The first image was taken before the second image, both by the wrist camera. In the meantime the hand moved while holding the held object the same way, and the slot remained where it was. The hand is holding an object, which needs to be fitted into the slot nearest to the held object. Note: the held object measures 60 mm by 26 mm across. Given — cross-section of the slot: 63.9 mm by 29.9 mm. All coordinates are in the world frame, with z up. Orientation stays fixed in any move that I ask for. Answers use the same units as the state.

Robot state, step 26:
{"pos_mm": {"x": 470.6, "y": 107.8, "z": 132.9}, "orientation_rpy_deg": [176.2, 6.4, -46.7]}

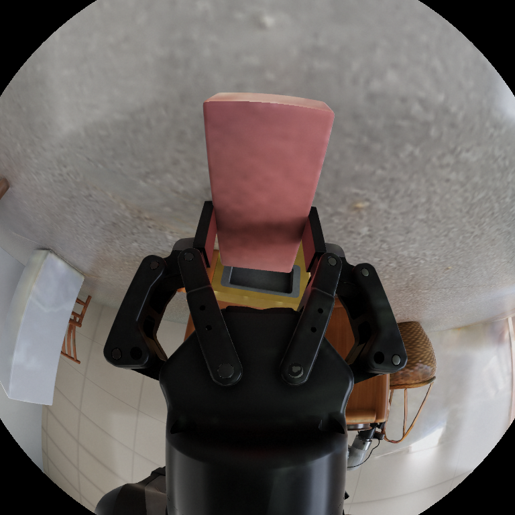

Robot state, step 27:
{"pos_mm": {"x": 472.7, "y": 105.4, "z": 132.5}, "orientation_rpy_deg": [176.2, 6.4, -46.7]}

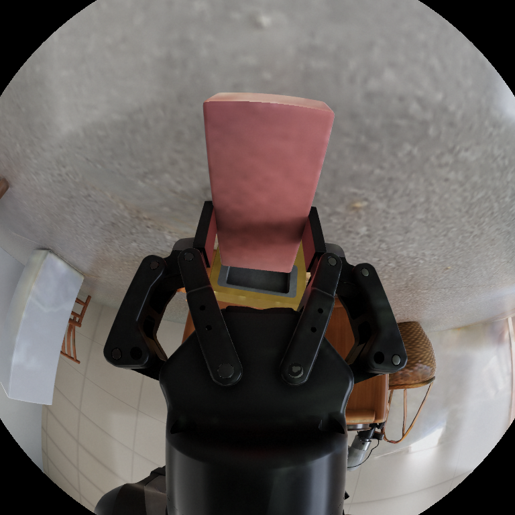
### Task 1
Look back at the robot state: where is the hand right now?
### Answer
{"x": 472.7, "y": 105.4, "z": 132.5}

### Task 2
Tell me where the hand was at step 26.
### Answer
{"x": 470.6, "y": 107.8, "z": 132.9}
